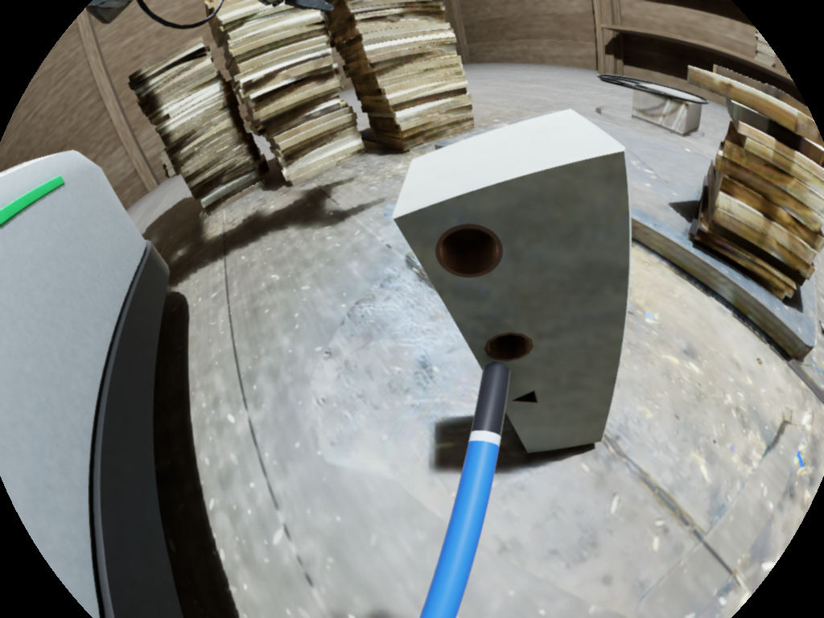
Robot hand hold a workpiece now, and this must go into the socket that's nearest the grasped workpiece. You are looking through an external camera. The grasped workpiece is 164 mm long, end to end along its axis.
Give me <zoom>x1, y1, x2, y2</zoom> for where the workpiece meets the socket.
<zoom>400, 270, 590, 460</zoom>
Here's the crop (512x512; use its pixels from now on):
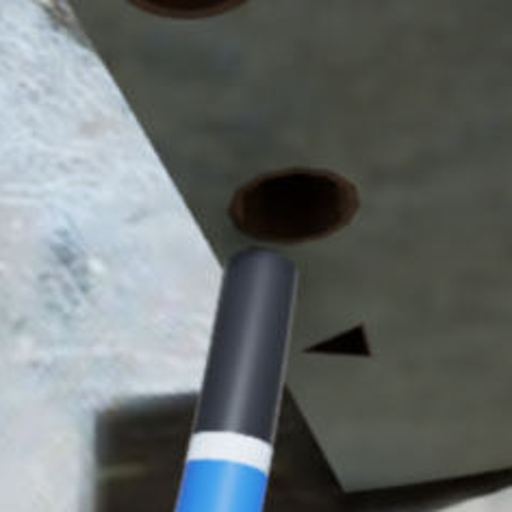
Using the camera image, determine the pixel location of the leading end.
[262, 256]
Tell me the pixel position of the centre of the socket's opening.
[293, 208]
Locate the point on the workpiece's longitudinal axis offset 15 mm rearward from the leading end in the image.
[240, 394]
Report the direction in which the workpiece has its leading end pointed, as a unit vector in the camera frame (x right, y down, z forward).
[0.27, -0.76, 0.59]
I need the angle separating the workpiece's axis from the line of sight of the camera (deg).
61
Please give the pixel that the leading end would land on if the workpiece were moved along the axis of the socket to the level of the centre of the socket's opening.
[261, 239]
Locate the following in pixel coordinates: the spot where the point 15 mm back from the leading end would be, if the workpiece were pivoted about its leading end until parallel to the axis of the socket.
[266, 393]
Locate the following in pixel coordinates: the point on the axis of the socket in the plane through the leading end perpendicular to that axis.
[295, 225]
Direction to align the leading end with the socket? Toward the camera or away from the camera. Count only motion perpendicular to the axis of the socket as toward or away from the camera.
toward
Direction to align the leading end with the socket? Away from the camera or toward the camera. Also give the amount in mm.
5.2 mm toward
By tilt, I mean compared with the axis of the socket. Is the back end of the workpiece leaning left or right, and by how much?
Left, 9°
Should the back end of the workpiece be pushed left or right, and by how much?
Right, 9°
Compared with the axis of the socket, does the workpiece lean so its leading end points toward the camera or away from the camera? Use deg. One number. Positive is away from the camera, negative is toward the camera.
-1
